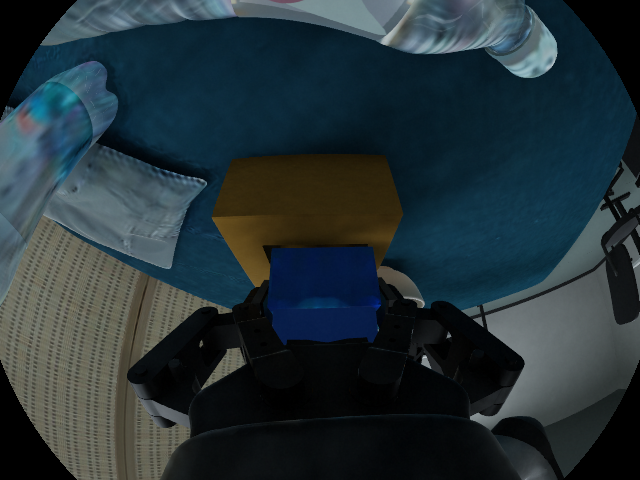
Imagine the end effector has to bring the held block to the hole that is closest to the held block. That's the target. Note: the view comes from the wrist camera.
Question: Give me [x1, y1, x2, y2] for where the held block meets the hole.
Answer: [220, 180, 420, 380]
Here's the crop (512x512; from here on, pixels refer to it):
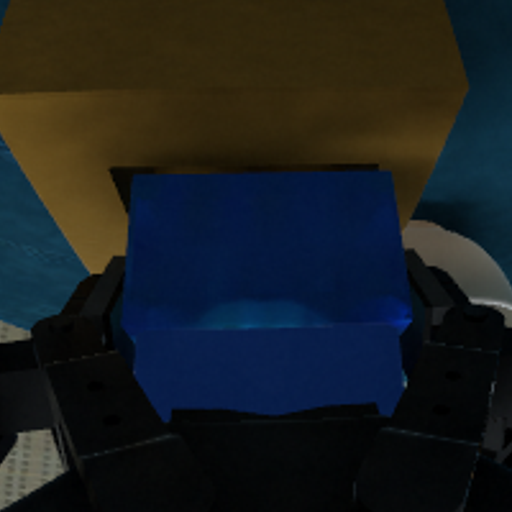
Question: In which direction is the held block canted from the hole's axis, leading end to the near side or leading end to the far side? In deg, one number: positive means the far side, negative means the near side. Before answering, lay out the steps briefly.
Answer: If it were straight, the held block would be seen about 65° from end-on
It's seen about 65° from end-on
Its rear end leans 65 - 65 = 0°
Answer: 0
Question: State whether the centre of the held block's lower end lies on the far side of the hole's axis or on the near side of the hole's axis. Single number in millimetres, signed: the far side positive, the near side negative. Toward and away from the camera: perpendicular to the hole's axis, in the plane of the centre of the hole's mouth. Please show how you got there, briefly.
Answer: Leading end at (262, 230), hole at (246, 226)
Gap along the axis ≈ 3.0 mm
Pushed straight in, it lands at (261, 220)
Its miss has a component of 5.5 px to the near side
Scale that way ≈ 1.54 px/mm
Offset = 5.5 / 1.54 = 3.6 mm
Answer: -3.6
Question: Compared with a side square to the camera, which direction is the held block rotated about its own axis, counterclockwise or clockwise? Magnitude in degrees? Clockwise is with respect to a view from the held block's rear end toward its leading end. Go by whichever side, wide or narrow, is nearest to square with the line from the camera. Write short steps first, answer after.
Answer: Across its leading end, its midline runs from (151, 231) to (372, 227)
Square to the camera, that would run from (151, 232) to (372, 226)
So it's rolled about 1° clockwise
Answer: clockwise, 1°
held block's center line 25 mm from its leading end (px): (264, 315)
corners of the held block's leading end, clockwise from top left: (131, 174), (393, 170), (355, 268), (165, 272)
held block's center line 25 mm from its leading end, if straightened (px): (263, 315)
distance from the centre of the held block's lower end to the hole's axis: 5.7 mm
